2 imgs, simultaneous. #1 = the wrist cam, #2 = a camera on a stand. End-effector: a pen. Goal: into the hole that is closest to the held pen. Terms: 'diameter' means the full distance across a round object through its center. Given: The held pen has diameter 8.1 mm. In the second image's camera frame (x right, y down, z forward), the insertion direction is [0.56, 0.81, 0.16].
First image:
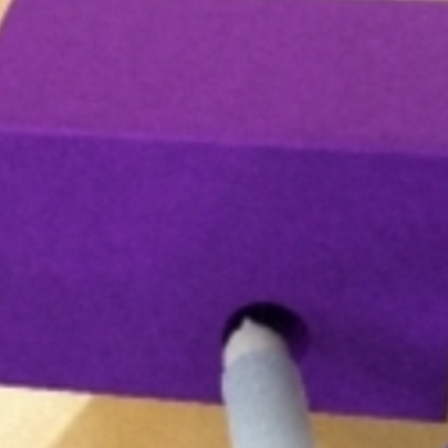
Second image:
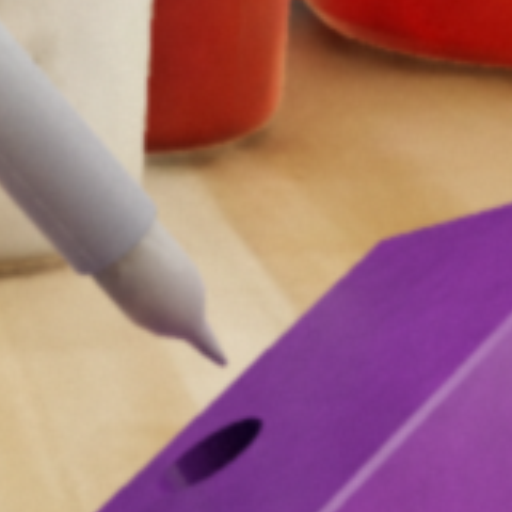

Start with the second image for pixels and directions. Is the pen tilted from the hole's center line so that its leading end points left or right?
right
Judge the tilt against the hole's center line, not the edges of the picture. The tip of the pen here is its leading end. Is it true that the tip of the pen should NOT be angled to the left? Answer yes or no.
no
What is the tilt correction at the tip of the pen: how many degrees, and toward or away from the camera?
10° toward the camera
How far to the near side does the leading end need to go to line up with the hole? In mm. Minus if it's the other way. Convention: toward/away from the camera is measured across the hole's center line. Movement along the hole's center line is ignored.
-4.9
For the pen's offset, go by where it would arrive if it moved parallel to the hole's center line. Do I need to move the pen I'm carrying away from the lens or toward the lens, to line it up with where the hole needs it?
I need to move it away from the lens.
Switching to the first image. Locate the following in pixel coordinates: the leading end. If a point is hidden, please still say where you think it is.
(248, 320)
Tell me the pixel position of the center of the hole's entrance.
(266, 339)
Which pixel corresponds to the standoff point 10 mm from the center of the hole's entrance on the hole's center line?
(257, 388)
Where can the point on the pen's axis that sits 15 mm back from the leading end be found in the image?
(262, 387)
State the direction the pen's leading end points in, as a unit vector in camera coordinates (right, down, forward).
[0.03, -0.48, 0.88]
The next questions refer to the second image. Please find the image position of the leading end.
(224, 364)
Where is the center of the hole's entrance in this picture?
(209, 455)
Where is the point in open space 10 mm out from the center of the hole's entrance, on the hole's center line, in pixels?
(141, 355)
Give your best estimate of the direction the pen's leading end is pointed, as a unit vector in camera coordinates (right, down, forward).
[0.63, 0.71, 0.33]
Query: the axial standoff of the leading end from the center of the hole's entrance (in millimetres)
6.9
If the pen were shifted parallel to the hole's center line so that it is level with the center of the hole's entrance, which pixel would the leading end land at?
(271, 434)
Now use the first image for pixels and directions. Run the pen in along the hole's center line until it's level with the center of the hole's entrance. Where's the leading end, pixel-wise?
(254, 288)
